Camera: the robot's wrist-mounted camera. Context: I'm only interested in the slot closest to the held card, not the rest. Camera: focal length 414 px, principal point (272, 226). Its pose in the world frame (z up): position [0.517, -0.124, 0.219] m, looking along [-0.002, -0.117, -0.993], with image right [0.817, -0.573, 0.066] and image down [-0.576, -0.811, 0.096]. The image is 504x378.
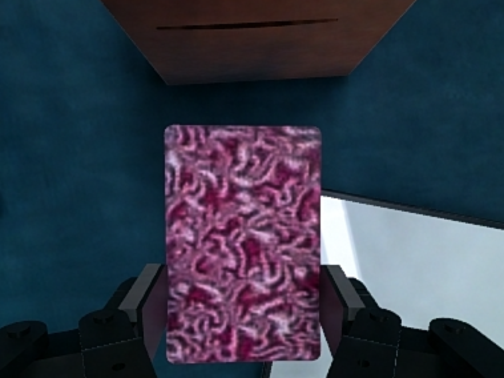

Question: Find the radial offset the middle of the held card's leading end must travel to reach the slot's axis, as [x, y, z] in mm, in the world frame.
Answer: [3.3, -2.0, 10.5]

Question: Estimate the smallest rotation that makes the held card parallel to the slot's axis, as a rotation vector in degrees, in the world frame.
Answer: [3, -2, 4]

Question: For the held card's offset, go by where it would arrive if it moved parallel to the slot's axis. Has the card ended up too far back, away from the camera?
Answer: Yes

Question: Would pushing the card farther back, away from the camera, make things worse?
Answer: Yes

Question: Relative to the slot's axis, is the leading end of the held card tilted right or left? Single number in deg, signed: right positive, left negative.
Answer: 4

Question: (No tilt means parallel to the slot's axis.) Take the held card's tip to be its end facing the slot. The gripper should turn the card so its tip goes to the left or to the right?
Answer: So the tip goes to the left.

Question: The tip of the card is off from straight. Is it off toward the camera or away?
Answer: away

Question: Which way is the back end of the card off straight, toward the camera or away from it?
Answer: Toward the camera, by 4°.

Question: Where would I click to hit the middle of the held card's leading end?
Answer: (243, 125)

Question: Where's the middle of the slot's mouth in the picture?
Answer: (248, 25)

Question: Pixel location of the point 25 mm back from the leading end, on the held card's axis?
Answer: (243, 194)

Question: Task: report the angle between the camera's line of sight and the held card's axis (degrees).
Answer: 78

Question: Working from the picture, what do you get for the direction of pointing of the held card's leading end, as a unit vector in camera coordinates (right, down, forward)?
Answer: [0.00, -1.00, -0.03]

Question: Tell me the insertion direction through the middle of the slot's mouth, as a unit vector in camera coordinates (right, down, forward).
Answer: [-0.07, -0.99, -0.10]

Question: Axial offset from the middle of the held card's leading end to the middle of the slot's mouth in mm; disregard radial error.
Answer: 31.2 mm

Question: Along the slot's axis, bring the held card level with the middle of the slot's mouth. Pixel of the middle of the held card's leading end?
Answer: (237, 37)
